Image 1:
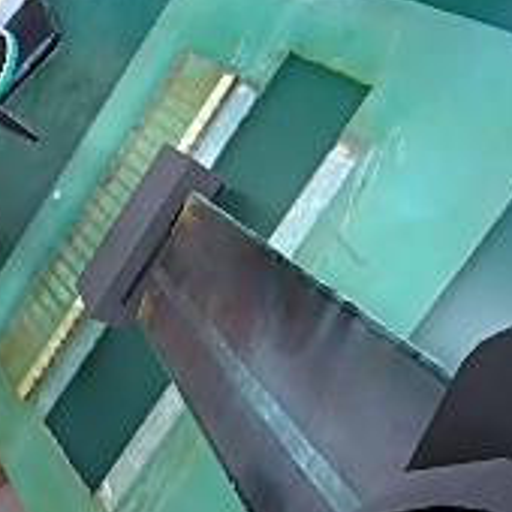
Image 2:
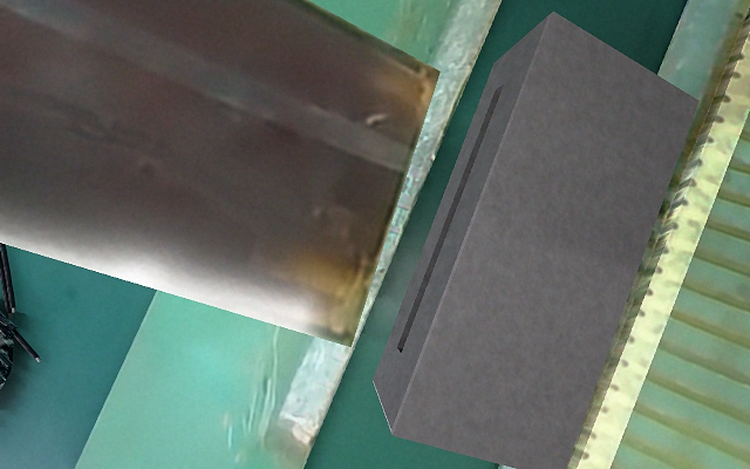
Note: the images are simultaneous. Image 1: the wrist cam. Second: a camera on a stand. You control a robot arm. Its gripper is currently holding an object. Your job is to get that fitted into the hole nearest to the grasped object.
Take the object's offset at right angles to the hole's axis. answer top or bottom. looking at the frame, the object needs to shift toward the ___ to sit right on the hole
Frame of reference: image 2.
top
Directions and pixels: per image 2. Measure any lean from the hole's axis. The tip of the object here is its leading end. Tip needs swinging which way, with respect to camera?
Toward the camera.
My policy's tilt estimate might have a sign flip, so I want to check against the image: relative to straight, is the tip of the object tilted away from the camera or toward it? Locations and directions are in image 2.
The tip is tilted away from the camera.
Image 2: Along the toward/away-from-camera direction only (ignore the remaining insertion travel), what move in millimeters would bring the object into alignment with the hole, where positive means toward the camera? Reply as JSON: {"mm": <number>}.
{"mm": -1.6}
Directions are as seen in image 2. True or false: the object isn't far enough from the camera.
True
